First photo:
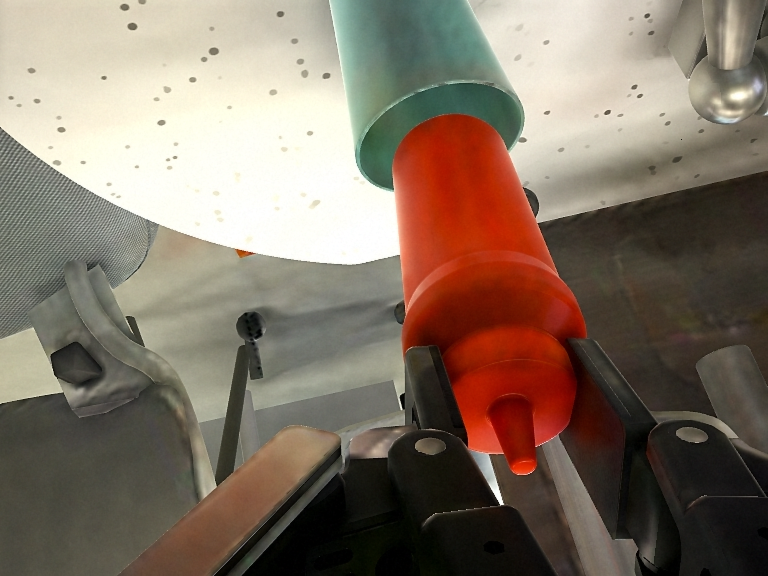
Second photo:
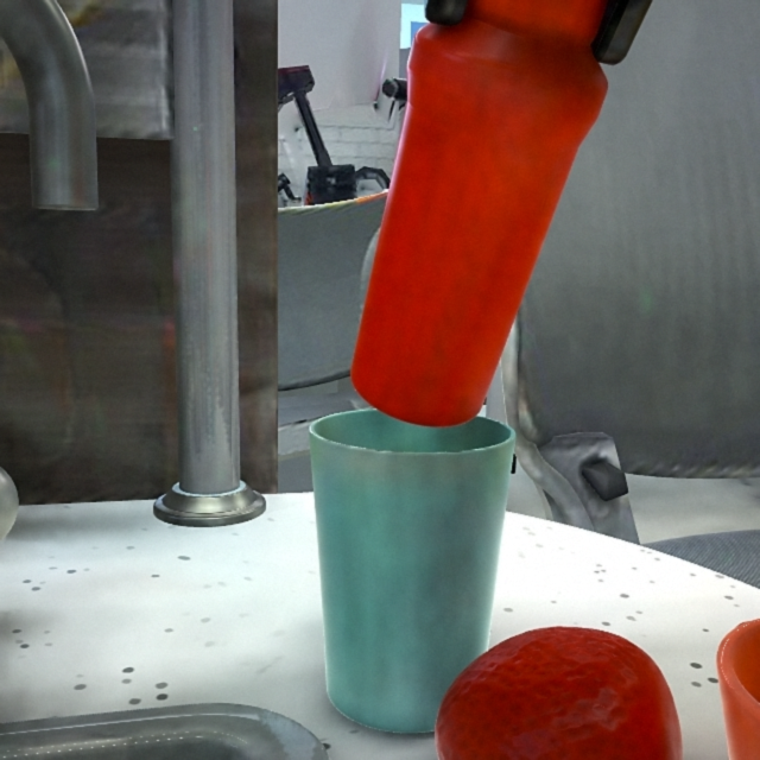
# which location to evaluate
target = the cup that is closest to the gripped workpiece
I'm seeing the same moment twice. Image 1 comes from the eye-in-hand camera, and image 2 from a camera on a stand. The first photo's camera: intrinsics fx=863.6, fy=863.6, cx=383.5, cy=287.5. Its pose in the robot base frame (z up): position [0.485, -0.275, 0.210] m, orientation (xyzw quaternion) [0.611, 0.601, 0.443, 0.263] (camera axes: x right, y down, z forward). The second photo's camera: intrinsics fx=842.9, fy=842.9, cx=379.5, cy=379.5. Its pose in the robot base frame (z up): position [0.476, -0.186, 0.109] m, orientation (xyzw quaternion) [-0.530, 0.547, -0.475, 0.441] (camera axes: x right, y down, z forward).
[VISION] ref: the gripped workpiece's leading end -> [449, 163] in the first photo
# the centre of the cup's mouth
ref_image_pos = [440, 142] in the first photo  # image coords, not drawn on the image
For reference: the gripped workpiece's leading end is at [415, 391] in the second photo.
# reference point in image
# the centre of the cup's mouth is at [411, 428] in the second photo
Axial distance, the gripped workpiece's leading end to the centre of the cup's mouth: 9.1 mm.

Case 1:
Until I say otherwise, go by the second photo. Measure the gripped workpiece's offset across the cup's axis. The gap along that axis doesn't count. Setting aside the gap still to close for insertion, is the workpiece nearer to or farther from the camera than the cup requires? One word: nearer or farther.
nearer

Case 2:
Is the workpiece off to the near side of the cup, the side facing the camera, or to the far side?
near

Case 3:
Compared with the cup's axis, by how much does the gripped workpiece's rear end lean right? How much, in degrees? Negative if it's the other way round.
13

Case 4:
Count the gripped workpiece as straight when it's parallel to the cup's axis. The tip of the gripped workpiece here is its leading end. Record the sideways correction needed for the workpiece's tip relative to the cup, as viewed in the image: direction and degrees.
Right, 13°

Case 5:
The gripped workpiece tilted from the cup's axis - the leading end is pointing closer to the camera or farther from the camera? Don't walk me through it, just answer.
farther

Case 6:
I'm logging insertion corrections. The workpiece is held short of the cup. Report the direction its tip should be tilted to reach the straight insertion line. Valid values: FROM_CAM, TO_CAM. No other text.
TO_CAM
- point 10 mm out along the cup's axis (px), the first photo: [450, 170]
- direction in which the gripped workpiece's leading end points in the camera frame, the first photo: [-0.07, -0.63, 0.78]
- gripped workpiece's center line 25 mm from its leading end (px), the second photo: [443, 294]
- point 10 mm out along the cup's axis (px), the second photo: [413, 385]
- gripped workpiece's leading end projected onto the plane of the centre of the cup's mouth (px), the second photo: [414, 430]
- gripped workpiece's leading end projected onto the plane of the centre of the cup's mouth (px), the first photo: [440, 137]
